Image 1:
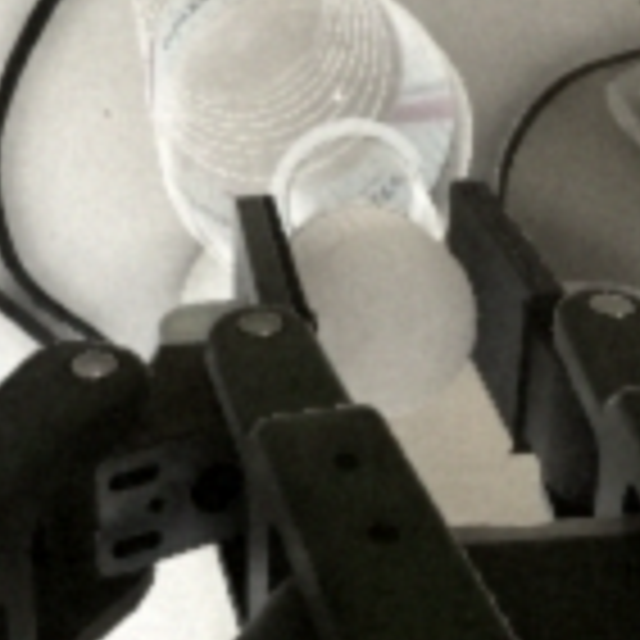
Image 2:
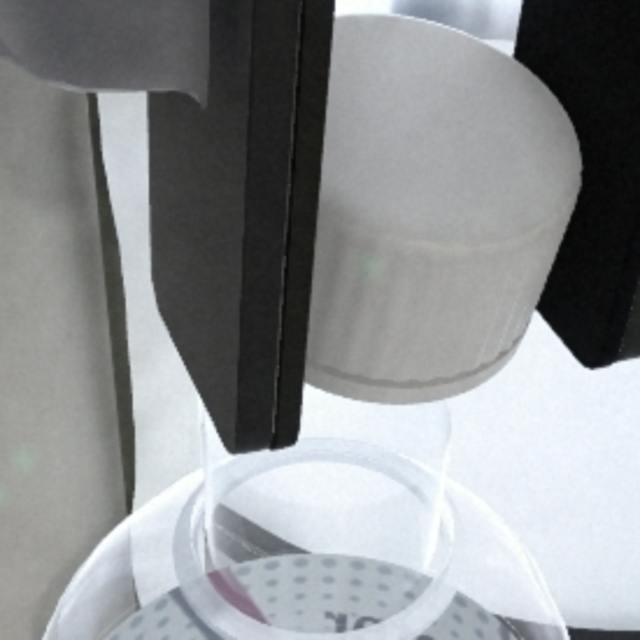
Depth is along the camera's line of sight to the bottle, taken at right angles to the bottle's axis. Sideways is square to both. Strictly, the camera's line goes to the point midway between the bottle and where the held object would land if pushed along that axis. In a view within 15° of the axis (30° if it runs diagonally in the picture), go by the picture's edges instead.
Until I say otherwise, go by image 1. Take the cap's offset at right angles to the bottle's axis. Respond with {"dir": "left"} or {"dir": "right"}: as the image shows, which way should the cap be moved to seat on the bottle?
{"dir": "right"}

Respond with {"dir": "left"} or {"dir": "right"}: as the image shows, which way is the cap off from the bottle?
{"dir": "left"}

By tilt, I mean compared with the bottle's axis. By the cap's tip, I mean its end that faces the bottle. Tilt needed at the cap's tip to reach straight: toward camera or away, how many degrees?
Toward, 11°

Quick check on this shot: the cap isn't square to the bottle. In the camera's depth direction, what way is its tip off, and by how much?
Away from the camera, 11°

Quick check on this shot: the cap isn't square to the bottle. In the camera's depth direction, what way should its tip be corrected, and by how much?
Toward the camera, 11°
